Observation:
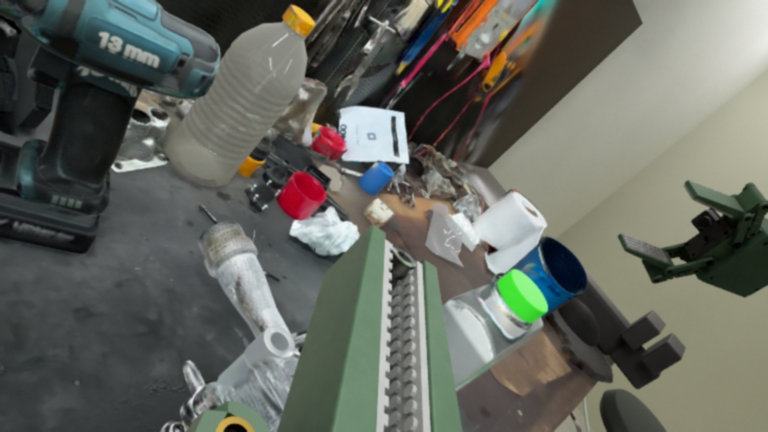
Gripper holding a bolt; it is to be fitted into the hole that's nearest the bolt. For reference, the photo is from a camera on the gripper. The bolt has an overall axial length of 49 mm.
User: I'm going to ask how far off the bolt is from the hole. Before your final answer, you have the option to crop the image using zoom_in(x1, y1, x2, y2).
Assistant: zoom_in(260, 320, 360, 420)
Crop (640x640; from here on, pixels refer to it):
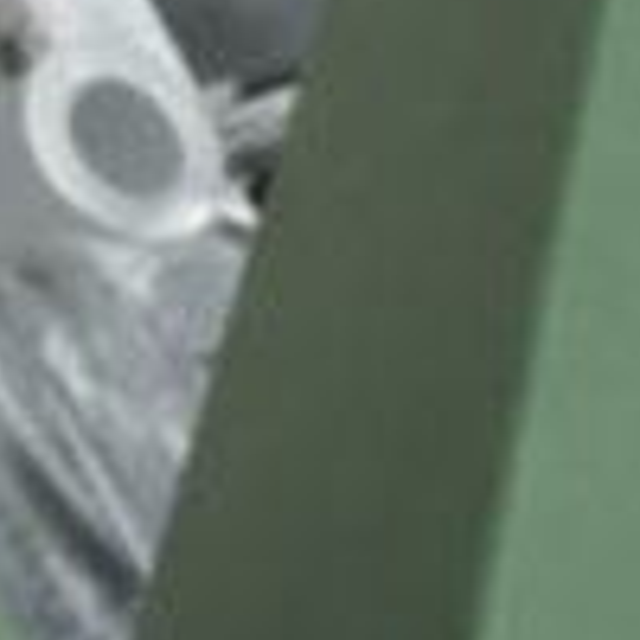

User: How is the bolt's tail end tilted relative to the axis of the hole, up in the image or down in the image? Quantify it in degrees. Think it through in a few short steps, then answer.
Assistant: Leading end at (286, 217)
10 mm back along its center line: (404, 103)
If it were straight, that would be at (406, 107)
The difference has a component of 4.3 px up in the image
At about 20.86 px/mm, that's 4.3 / 20.86 = 0.2 mm
Its tail end leans asin(0.2 / 10) = 1° that way, so its leading end points down in the image
Answer: Up, 1 degree

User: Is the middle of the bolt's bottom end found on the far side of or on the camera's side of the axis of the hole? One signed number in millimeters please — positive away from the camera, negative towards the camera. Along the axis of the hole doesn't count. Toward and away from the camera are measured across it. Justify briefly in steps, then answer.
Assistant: Leading end at (286, 217), hole at (128, 135)
Gap along the axis ≈ 1.5 mm
Pushed straight in, it lands at (269, 233)
Its miss has a component of 38.2 px away from the camera
Scale that way ≈ 14.13 px/mm
Offset = 38.2 / 14.13 = 2.7 mm
Answer: 2.7
